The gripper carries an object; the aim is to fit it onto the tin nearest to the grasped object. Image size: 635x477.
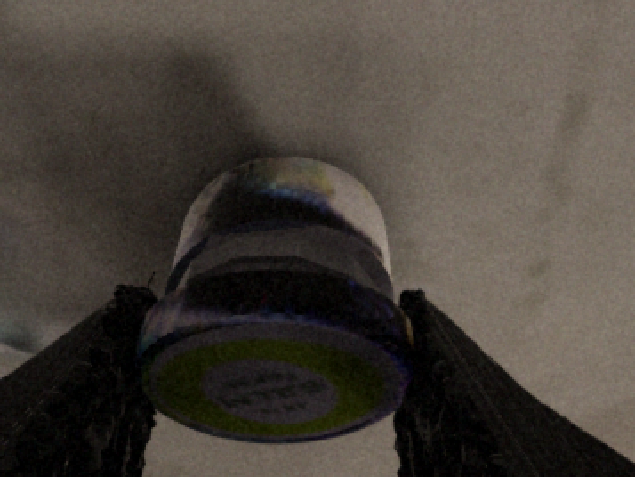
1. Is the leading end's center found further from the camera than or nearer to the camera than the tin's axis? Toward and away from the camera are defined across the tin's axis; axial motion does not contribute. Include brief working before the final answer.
Leading end at (273, 352), tin at (275, 334)
Gap along the axis ≈ 8.7 mm
Pushed straight on, it lands at (277, 310)
Its miss has a component of 23.9 px nearer to the camera
Scale that way ≈ 4.1 px/mm
Offset = 23.9 / 4.1 = 5.8 mm
=> nearer

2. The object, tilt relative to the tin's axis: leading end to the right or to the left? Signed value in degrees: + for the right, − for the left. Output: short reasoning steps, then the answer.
Leading end at (273, 352)
10 mm back along its center line: (271, 412)
If it were straight, that would be at (269, 407)
The difference has a component of 1.8 px to the right
At about 7.27 px/mm, that's 1.8 / 7.27 = 0.2 mm
Its back end leans asin(0.2 / 10) = 1° that way, so its leading end points to the left
=> -1

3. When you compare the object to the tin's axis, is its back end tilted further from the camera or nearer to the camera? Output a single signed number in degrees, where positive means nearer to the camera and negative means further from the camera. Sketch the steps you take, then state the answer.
Leading end at (273, 352)
10 mm back along its center line: (271, 412)
If it were straight, that would be at (269, 407)
The difference has a component of 5.9 px further from the camera
At about 3.94 px/mm, that's 5.9 / 3.94 = 1.5 mm
Its back end leans asin(1.5 / 10) = 9° that way, so its leading end points nearer to the camera
=> -9

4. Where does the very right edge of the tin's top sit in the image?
(383, 339)

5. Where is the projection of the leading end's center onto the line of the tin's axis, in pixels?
(272, 375)

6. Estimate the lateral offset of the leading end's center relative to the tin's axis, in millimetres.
5.8
